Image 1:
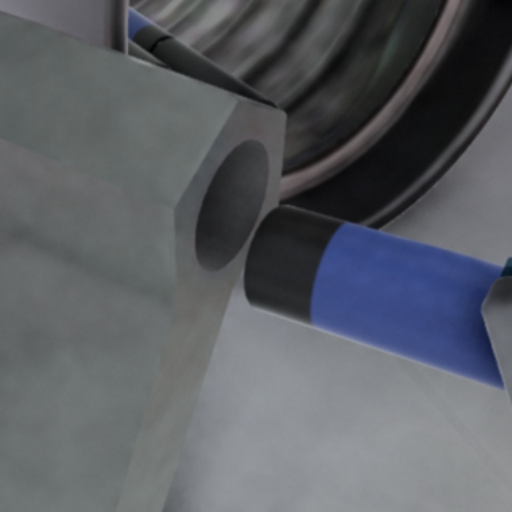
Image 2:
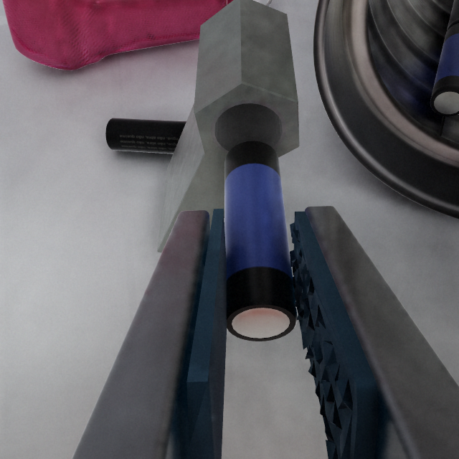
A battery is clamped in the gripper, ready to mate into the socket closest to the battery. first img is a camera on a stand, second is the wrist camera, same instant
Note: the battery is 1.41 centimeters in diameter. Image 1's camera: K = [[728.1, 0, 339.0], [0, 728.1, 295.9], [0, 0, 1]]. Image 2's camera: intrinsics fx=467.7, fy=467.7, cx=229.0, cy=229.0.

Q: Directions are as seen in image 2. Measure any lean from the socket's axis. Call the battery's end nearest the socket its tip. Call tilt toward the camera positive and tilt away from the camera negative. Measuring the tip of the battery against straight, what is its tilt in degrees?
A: -5.8°
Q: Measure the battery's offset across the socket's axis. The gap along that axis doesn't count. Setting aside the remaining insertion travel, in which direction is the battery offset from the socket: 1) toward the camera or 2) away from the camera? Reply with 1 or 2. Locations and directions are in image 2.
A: 2
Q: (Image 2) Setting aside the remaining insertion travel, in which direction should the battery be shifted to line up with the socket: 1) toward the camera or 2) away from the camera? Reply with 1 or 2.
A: 1
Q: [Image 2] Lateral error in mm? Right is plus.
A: 0.6 mm
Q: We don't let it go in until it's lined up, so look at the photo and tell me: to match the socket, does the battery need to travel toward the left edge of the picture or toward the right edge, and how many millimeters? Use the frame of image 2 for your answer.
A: Toward the left edge, 0.6 mm
